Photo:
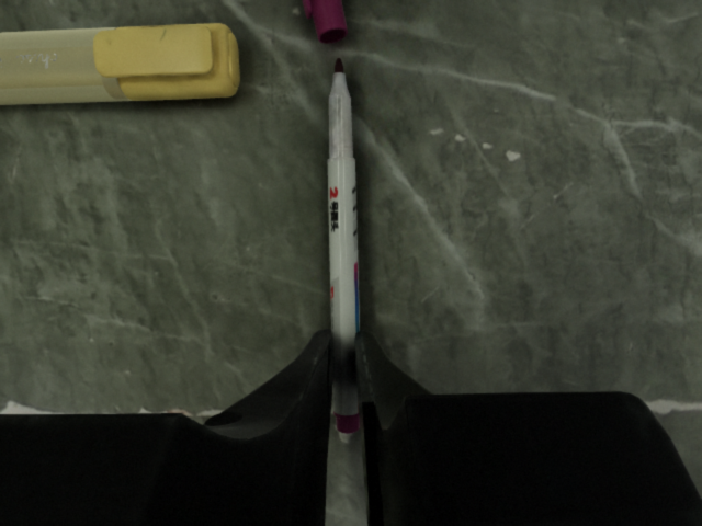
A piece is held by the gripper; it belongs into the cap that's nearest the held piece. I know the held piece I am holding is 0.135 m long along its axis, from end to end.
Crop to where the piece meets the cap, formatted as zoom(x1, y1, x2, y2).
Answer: zoom(260, 0, 430, 170)
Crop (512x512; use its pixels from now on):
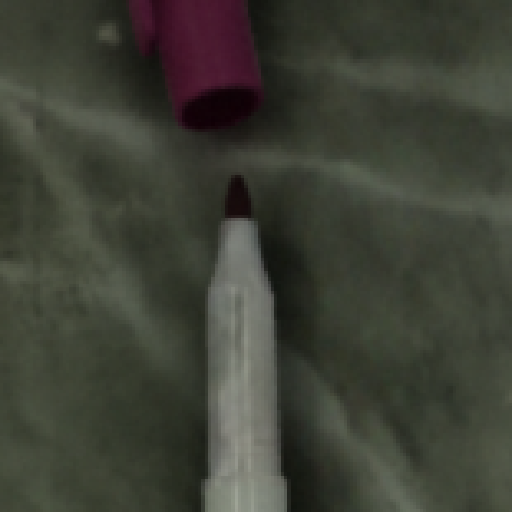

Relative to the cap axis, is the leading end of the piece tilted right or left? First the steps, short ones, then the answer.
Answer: Leading end at [237, 175]
30 mm back along its center line: [243, 437]
If it were straight, that would be at [294, 432]
The difference has a component of 50.1 px left
At about 8.4 px/mm, that's 50.1 / 8.4 = 6.0 mm
Its tail end leans asin(6.0 / 30) = 12° that way, so its leading end points right
Answer: Right

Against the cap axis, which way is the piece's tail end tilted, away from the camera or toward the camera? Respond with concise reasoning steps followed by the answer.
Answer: If it were straight, the piece would be seen about 69° from end-on
It's seen about 67° from end-on
Its tail end leans 69 - 67 = 2° toward the camera, so its leading end points away from the camera
Answer: Toward

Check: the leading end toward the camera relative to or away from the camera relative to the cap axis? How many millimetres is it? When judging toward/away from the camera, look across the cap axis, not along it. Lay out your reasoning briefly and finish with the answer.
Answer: Leading end at [237, 175], cap at [220, 109]
Gap along the axis ≈ 8.4 mm
Pushed straight in, it lands at [220, 101]
Its miss has a component of 7.4 px toward the camera
Scale that way ≈ 3.99 px/mm
Offset = 7.4 / 3.99 = 1.9 mm
Answer: Toward, 1.9 mm
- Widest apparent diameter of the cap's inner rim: 79 px
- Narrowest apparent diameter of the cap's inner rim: 36 px
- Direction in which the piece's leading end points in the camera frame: [-0.02, -1.00, -0.08]
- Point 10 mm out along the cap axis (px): [239, 196]
